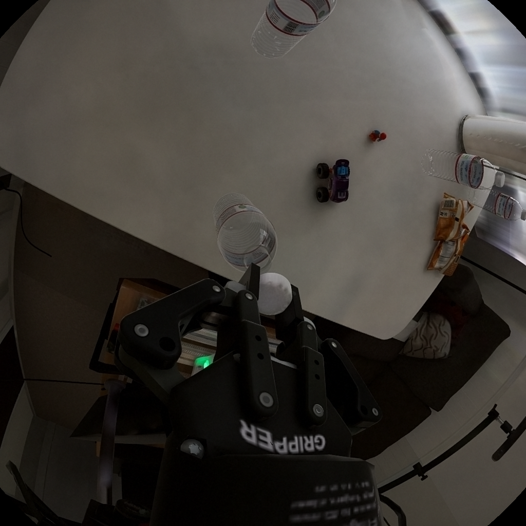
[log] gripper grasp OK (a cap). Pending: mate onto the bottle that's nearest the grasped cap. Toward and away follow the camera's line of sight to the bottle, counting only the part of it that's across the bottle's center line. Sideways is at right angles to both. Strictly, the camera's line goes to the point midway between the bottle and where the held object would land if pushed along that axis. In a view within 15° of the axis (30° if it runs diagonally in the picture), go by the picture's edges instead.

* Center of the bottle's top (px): (259, 264)
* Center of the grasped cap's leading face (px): (270, 290)
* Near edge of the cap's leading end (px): (262, 273)
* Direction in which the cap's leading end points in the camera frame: [0.01, -0.46, 0.89]
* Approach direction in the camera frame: [-0.24, -0.45, 0.86]
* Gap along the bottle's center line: 0.0456 m
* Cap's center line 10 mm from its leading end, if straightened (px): (274, 298)
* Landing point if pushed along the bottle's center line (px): (256, 260)

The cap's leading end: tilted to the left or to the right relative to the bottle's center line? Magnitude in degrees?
13.5 degrees right

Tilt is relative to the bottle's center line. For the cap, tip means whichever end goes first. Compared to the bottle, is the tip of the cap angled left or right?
Right.

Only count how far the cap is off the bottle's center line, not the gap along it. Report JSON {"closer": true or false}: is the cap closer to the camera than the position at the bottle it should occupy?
{"closer": true}

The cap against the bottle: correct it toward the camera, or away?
away
